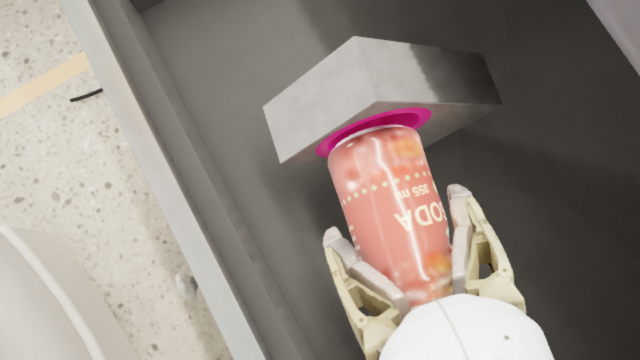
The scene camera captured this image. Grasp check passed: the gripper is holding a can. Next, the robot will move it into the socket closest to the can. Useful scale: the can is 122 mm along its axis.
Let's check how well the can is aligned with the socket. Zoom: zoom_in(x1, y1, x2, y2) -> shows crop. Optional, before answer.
zoom_in(220, 60, 520, 360)
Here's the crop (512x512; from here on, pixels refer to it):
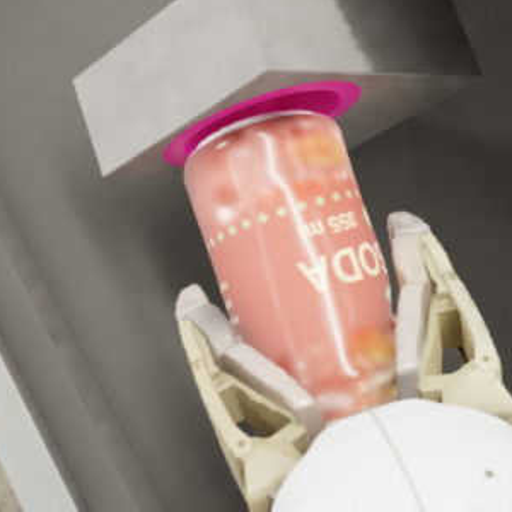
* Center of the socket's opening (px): x=262, y=125
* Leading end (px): x=254, y=132
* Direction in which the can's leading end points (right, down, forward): [-0.30, -0.93, 0.22]
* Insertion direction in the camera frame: [-0.30, -0.93, 0.22]

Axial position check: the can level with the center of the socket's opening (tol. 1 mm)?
Yes
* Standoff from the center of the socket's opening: 0.1 mm
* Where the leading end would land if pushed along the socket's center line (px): x=254, y=132
